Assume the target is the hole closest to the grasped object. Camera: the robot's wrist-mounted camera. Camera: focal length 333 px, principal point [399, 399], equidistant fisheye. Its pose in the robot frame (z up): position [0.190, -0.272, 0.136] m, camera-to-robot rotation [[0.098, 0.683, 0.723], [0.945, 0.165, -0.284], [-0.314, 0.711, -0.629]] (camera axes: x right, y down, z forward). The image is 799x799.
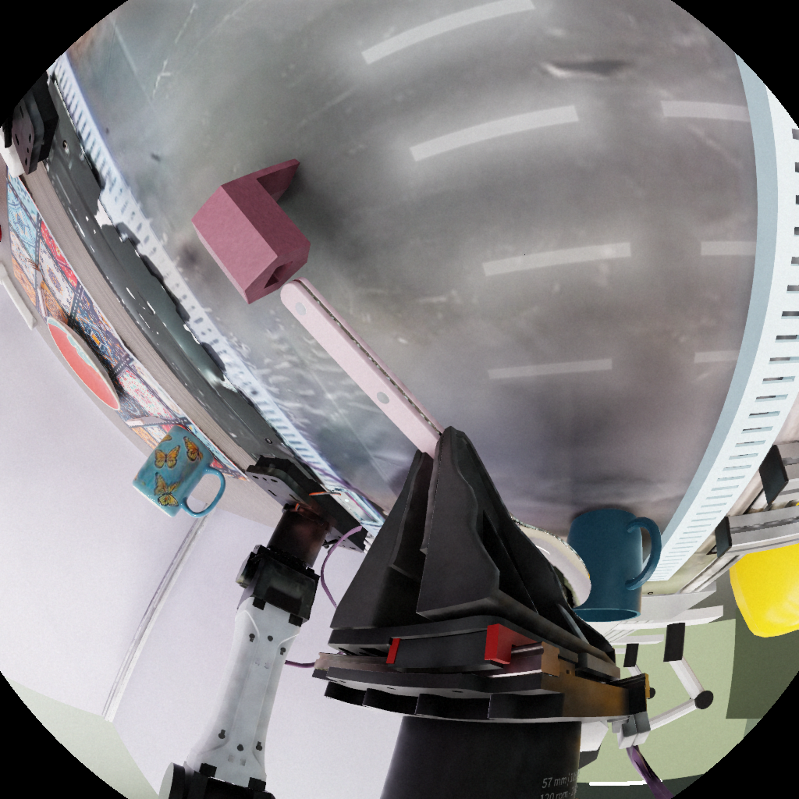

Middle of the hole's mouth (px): [278, 274]
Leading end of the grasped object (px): [288, 284]
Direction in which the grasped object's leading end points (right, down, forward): [-0.67, -0.73, -0.17]
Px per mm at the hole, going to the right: 2.8
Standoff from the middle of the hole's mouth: 0.3 cm
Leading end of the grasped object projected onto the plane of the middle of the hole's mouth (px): [283, 278]
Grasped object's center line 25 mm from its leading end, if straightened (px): [328, 333]
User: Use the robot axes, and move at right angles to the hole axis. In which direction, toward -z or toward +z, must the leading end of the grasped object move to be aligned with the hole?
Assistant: +z
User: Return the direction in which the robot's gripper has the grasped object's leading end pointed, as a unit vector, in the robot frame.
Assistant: [-0.68, -0.70, -0.20]
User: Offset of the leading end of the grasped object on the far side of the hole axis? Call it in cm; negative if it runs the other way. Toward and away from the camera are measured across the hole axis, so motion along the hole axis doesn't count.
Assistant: 0.9
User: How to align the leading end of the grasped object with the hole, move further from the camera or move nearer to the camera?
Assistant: Nearer
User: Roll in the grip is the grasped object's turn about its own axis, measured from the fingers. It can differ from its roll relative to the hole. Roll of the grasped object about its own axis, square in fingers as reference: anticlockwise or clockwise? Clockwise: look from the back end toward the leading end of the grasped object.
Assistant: Anticlockwise
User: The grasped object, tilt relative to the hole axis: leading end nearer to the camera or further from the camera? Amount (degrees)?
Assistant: 3° further
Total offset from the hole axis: 0.9 cm
